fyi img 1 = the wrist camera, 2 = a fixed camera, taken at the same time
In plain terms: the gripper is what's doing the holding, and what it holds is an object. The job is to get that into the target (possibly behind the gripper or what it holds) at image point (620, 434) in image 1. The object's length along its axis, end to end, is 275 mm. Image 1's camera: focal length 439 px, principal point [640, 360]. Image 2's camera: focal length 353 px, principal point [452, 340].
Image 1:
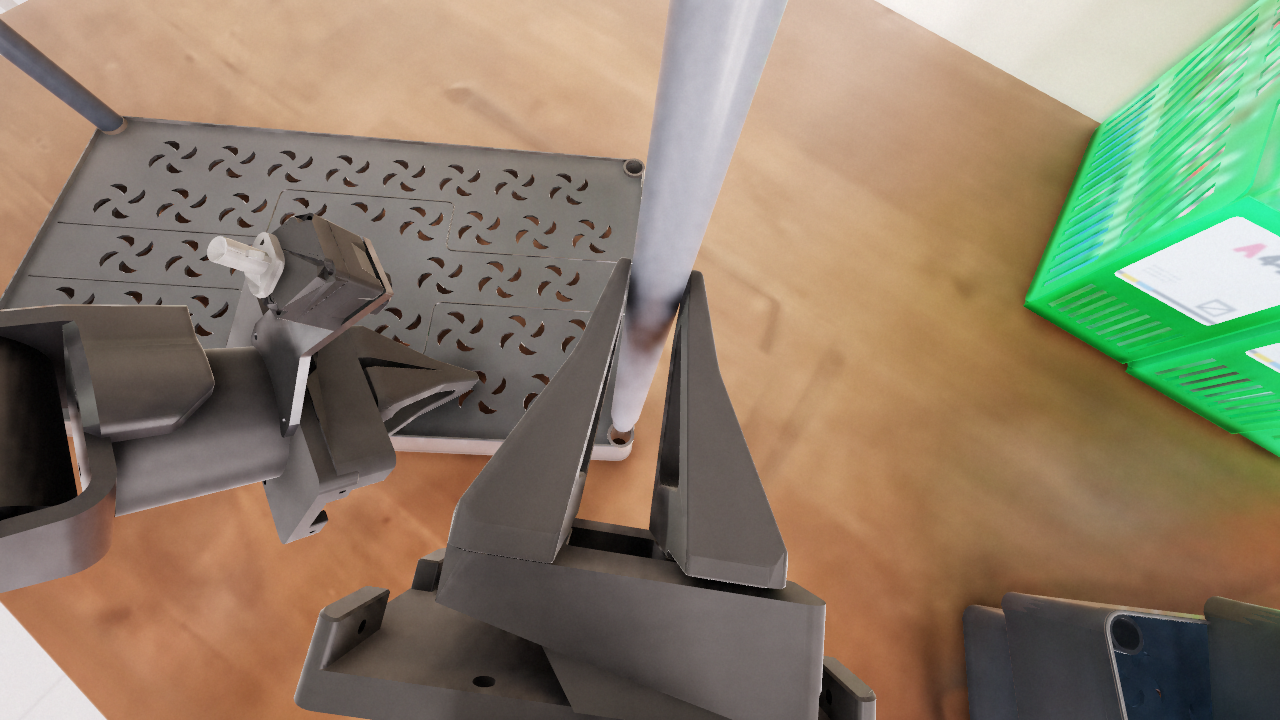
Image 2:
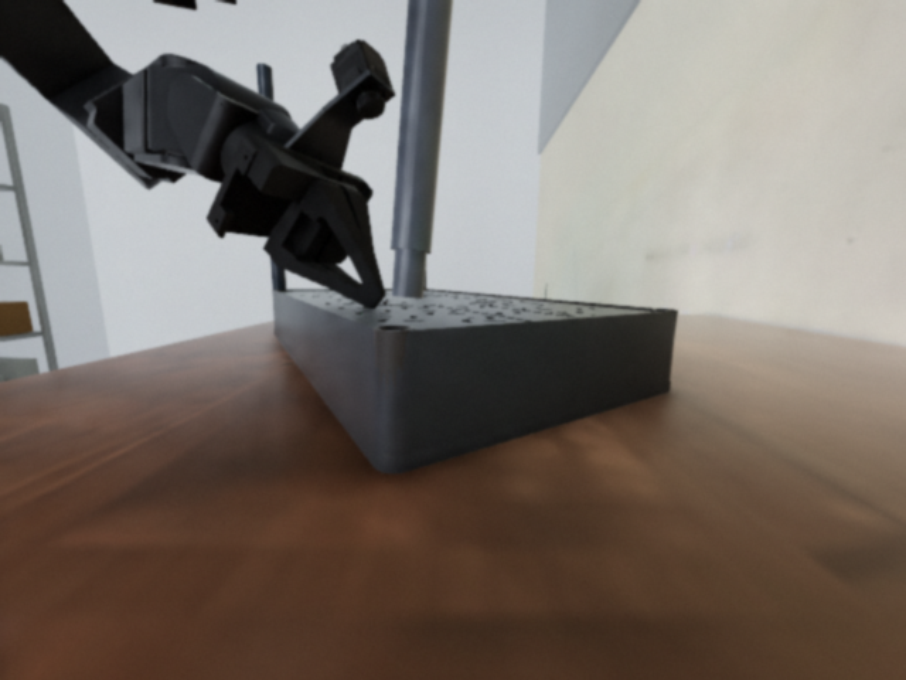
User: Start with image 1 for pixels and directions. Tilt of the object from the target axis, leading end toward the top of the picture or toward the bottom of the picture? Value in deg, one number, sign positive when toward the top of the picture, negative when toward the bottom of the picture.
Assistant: -5
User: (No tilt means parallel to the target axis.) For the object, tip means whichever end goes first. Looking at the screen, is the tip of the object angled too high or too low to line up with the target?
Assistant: Too low
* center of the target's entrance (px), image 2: [394, 327]
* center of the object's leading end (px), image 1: [623, 421]
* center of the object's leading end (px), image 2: [407, 296]
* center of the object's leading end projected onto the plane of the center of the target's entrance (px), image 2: [407, 327]
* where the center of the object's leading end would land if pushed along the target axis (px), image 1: [622, 425]
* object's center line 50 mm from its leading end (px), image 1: [630, 394]
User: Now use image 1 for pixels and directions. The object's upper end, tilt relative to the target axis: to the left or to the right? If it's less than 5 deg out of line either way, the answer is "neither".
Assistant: neither
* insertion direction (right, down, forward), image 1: [-0.08, 0.32, 0.94]
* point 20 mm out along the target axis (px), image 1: [622, 428]
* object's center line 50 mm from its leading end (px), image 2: [417, 165]
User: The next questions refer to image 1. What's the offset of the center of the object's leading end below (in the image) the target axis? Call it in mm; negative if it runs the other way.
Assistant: -5.4
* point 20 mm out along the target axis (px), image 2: [393, 277]
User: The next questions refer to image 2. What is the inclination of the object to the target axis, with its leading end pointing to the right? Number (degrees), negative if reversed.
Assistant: -5
